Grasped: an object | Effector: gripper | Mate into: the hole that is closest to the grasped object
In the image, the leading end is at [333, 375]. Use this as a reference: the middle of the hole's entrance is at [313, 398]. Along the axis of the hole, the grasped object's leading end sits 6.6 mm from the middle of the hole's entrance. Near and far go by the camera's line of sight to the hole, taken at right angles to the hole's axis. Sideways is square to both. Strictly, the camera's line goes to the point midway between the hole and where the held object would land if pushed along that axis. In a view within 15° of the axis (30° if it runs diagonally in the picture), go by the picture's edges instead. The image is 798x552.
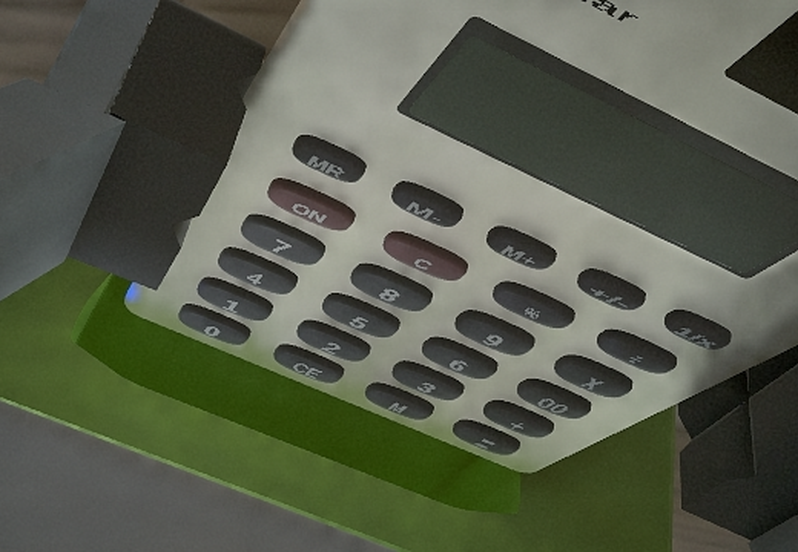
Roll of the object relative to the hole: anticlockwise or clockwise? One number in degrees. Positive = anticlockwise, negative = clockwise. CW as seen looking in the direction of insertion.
0
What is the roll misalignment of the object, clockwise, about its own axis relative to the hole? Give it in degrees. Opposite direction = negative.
0
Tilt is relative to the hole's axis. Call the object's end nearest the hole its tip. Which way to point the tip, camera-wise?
Toward the camera.
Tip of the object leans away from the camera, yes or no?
Yes
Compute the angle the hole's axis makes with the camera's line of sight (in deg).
34
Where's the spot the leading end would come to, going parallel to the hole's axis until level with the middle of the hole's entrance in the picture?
[312, 397]
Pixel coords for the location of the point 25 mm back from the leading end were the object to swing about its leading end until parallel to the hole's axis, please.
[428, 276]
